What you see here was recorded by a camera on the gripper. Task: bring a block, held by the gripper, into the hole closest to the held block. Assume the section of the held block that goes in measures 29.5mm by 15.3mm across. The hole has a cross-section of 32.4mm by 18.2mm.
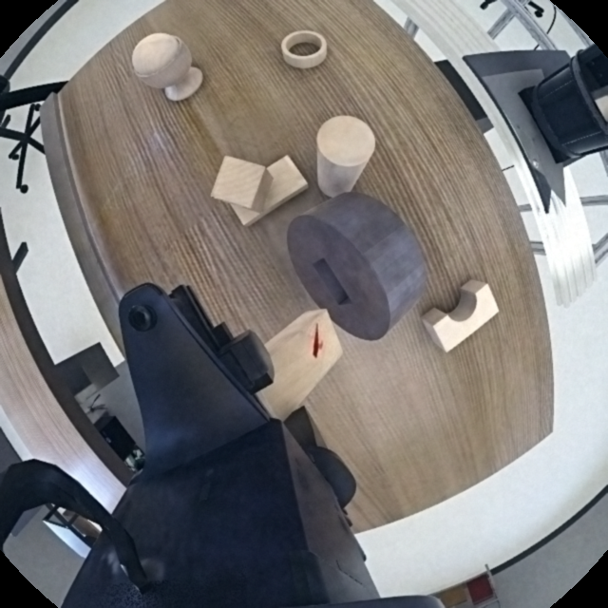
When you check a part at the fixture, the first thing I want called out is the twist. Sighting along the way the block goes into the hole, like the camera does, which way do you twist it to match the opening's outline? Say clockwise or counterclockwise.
counterclockwise

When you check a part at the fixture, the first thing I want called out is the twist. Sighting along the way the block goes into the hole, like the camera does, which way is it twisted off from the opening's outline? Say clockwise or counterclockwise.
clockwise

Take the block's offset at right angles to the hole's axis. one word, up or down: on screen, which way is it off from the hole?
down

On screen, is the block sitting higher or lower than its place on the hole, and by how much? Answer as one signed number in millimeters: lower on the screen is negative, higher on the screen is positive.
-20.8 mm

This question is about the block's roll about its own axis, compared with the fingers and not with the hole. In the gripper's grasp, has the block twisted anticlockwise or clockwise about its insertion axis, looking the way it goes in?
Clockwise

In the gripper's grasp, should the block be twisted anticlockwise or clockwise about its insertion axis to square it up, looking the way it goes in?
Anticlockwise

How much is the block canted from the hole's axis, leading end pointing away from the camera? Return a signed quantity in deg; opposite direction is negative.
27

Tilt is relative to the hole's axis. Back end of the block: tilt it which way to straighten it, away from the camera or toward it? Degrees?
Away from the camera, 27°
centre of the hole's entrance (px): [331, 282]
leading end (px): [325, 331]
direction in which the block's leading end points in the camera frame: [0.55, -0.43, 0.71]
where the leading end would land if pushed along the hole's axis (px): [353, 308]
